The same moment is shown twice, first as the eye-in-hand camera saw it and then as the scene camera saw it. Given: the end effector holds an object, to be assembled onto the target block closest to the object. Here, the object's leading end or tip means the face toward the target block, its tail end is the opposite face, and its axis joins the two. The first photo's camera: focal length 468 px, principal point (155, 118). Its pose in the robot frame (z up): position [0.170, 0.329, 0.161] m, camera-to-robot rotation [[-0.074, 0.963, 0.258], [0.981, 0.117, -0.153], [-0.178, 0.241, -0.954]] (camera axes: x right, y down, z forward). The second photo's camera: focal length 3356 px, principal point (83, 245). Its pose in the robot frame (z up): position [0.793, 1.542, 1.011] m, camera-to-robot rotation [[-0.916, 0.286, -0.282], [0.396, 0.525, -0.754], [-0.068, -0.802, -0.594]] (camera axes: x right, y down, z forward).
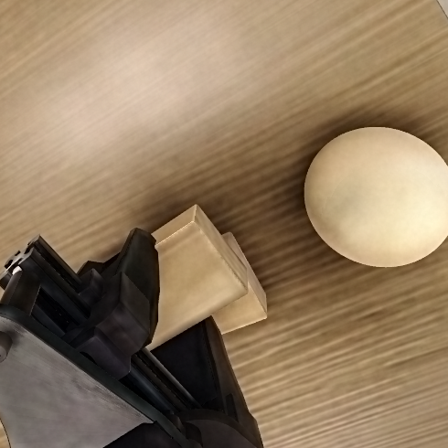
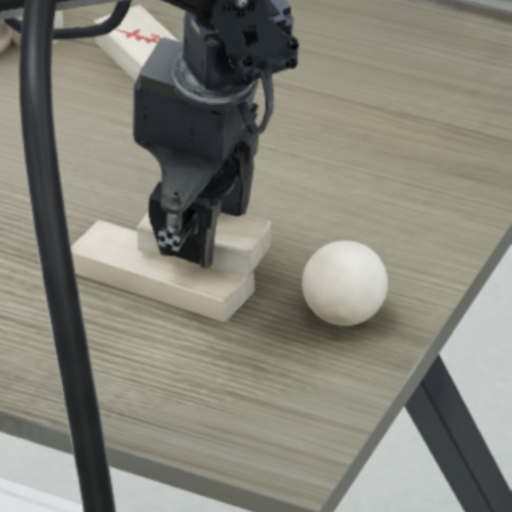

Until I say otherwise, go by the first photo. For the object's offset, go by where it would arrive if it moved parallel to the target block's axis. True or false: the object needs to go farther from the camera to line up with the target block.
True

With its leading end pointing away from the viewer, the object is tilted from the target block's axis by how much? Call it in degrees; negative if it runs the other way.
2

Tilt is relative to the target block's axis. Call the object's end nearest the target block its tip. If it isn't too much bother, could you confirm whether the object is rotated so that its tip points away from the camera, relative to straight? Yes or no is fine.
Yes

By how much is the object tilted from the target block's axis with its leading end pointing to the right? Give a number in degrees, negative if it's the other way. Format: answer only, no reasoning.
-1

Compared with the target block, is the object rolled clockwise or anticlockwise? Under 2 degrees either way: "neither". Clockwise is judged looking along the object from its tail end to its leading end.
Anticlockwise
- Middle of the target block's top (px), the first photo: (139, 326)
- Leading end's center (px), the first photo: (154, 279)
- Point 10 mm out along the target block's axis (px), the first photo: (133, 345)
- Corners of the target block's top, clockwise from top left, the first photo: (24, 333), (229, 248), (270, 318), (63, 393)
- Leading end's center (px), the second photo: (204, 247)
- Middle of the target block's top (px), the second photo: (160, 259)
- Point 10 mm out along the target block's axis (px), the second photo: (158, 243)
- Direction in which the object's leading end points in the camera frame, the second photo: [0.03, 0.80, 0.60]
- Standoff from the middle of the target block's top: 2.1 mm
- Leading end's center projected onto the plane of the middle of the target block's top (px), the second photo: (204, 251)
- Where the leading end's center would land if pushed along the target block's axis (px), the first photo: (155, 276)

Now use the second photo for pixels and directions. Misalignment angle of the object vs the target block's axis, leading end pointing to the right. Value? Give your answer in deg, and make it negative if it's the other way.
-2
